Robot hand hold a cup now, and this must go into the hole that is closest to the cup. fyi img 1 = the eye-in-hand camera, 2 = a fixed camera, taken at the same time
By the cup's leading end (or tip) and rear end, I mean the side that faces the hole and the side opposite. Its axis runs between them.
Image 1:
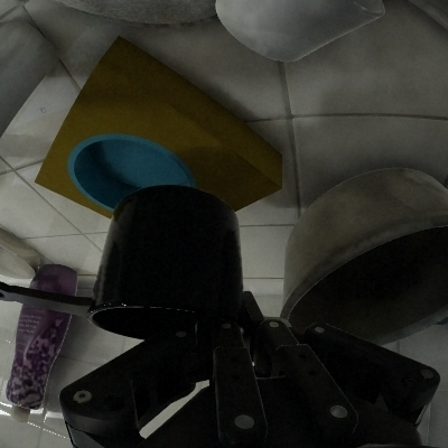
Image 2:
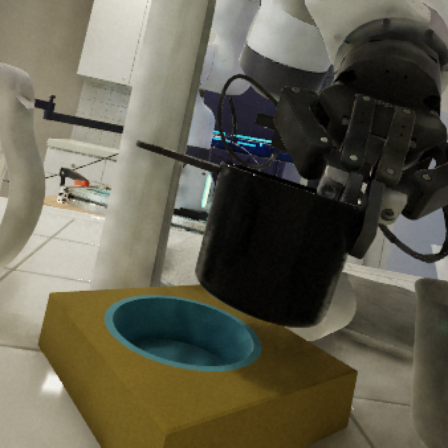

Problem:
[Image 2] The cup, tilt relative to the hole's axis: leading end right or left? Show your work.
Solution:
Leading end at (256, 295)
50 mm back along its center line: (285, 203)
If it were straight, that would be at (276, 201)
The difference has a component of 9.1 px right
At about 1.92 px/mm, that's 9.1 / 1.92 = 4.7 mm
Its rear end leans asin(4.7 / 50) = 5° that way, so its leading end points left
=> left
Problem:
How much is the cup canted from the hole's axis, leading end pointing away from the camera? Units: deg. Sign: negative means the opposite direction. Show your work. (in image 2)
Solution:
If it were straight, the cup would be seen about 73° from end-on
It's seen about 73° from end-on
Its rear end leans 73 - 73 = 0°
=> 0
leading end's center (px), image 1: (176, 221)
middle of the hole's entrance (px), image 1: (130, 182)
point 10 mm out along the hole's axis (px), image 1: (126, 195)
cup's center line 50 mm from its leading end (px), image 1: (167, 306)
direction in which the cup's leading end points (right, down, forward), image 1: [0.06, -0.91, 0.41]
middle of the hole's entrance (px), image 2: (184, 326)
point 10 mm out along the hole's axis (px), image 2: (188, 307)
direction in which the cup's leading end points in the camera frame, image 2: [-0.30, 0.95, -0.04]
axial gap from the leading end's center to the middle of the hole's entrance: 25.4 mm
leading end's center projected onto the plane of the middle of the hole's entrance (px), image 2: (246, 344)
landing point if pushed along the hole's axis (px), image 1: (184, 186)
